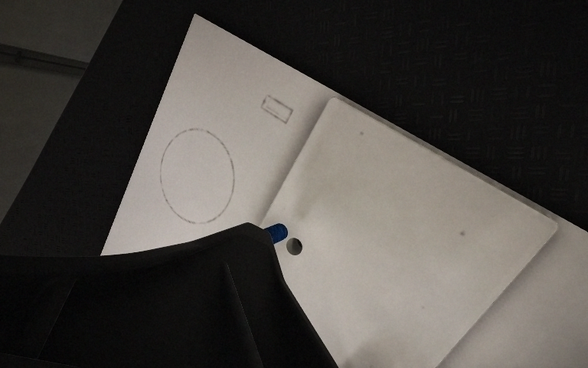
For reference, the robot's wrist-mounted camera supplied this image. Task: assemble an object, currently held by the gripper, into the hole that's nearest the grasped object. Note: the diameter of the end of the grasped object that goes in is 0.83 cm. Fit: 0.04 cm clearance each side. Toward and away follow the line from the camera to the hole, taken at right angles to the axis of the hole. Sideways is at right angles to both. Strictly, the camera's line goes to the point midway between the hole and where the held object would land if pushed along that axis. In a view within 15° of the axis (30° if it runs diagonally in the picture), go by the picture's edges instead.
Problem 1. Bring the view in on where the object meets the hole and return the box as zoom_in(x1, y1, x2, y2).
zoom_in(230, 190, 330, 290)
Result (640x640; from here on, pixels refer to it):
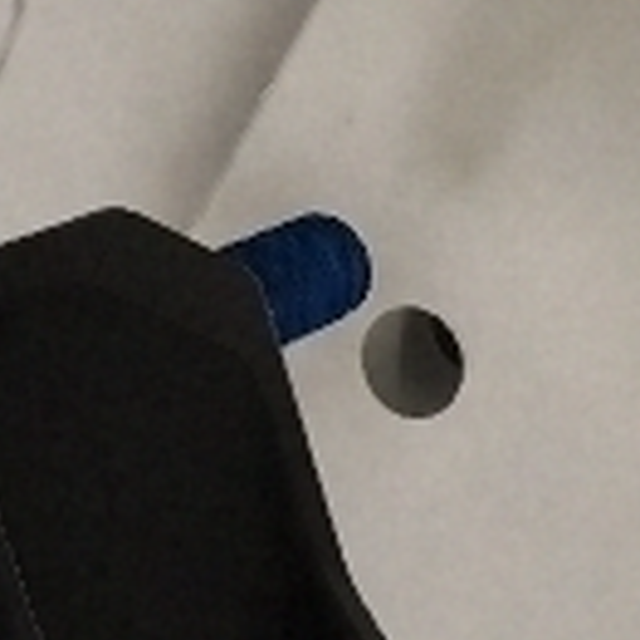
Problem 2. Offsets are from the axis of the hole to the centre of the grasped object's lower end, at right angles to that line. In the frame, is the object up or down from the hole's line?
It's up from the line in the frame.
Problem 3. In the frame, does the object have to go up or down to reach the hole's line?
It has to go down in the frame.
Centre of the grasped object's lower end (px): x=324, y=265
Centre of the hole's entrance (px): x=410, y=362
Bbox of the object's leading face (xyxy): [279, 212, 371, 319]
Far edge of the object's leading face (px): x=285, y=286
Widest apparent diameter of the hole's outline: 113 px
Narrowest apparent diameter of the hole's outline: 97 px
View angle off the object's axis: 34°
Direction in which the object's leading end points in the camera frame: [0.48, -0.10, 0.87]
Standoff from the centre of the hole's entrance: 12.2 mm
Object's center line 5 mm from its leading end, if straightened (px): x=293, y=279
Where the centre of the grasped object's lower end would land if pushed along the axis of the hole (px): x=394, y=235
